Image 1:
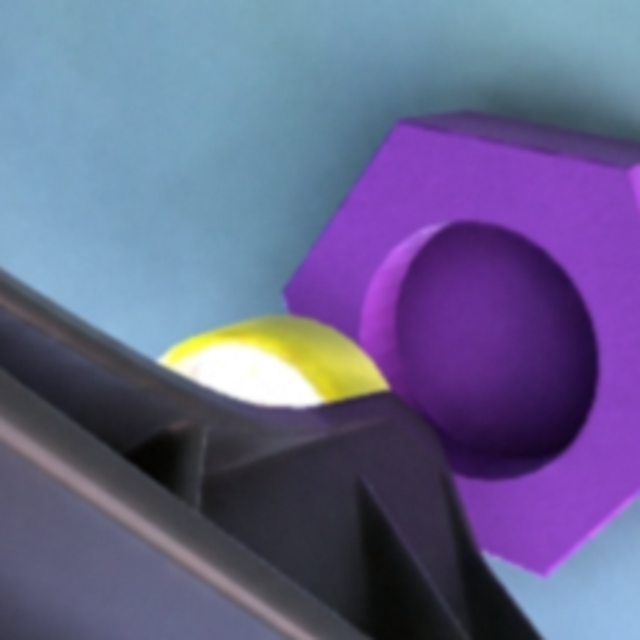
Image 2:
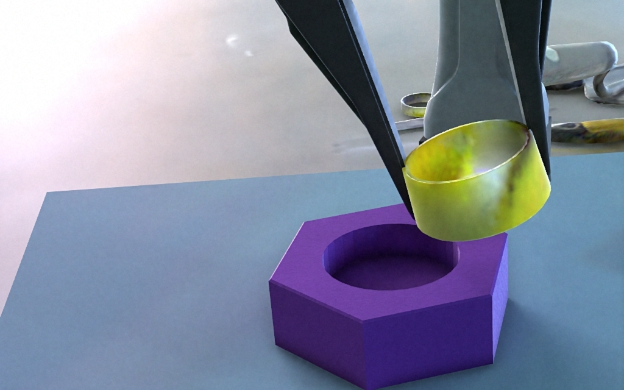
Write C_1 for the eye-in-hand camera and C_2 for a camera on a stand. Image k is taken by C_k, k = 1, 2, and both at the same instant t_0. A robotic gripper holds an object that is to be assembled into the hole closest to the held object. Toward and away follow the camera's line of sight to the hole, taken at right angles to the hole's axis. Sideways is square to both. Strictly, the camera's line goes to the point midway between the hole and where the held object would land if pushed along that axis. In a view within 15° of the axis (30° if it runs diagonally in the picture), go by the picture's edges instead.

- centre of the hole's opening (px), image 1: [470, 354]
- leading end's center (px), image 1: [287, 438]
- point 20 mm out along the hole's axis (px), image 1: [401, 387]
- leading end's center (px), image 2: [483, 206]
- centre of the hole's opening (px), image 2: [390, 255]
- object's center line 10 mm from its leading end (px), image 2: [473, 175]
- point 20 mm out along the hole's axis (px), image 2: [387, 193]
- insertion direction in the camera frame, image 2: [0.08, 0.90, 0.43]
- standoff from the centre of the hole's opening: 0.0155 m
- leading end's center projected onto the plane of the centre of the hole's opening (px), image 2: [484, 254]
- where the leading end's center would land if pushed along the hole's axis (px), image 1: [343, 411]

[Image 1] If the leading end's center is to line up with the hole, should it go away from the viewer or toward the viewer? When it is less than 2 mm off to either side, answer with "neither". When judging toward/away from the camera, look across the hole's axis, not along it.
toward

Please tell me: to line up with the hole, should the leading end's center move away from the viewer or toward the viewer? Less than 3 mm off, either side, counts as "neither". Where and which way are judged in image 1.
toward

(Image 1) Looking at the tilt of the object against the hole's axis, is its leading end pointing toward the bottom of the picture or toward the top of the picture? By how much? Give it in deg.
1 degree down

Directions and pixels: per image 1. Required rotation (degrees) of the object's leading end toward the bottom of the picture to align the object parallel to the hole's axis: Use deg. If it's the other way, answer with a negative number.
-1

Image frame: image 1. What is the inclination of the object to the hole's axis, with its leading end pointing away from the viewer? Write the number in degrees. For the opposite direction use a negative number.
14

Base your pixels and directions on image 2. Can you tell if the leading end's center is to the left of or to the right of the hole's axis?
right

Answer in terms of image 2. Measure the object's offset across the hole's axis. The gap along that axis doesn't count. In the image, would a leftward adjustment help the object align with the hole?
Yes

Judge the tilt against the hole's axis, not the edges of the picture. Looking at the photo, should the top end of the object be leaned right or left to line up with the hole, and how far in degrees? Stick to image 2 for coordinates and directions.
Right, 14°

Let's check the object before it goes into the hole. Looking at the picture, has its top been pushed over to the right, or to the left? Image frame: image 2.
Left
